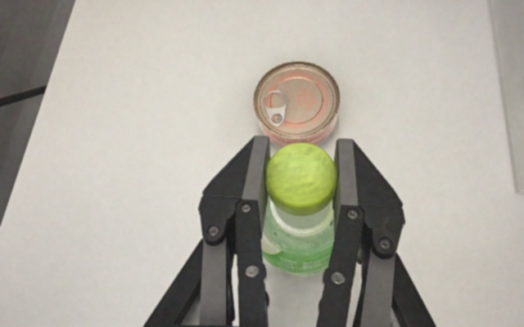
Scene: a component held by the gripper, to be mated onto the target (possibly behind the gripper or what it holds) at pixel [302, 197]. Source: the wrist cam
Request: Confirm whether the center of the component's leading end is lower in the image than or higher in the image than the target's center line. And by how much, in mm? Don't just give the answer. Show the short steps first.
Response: Leading end at [300, 182], target at [302, 197]
Gap along the axis ≈ 2.1 mm
Pushed straight on, it lands at [301, 183]
Its miss has a component of 13.2 px up in the image
Scale that way ≈ 2.18 px/mm
Offset = 13.2 / 2.18 = 6.1 mm
Answer: 6.1 mm higher
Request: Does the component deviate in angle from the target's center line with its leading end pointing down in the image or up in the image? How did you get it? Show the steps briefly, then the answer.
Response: Leading end at [300, 182]
10 mm back along its center line: [300, 174]
If it were straight, that would be at [300, 176]
The difference has a component of 1.9 px up in the image
At about 2.3 px/mm, that's 1.9 / 2.3 = 0.8 mm
Its top leans asin(0.8 / 10) = 5° that way, so its leading end points down in the image
Answer: Down
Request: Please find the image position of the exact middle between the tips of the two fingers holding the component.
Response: [302, 159]
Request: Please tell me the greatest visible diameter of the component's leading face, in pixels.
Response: 70
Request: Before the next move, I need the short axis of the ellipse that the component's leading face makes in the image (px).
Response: 65
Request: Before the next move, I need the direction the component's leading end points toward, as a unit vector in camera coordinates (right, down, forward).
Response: [0.11, 0.39, 0.91]
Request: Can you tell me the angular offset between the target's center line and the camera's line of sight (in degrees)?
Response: 13
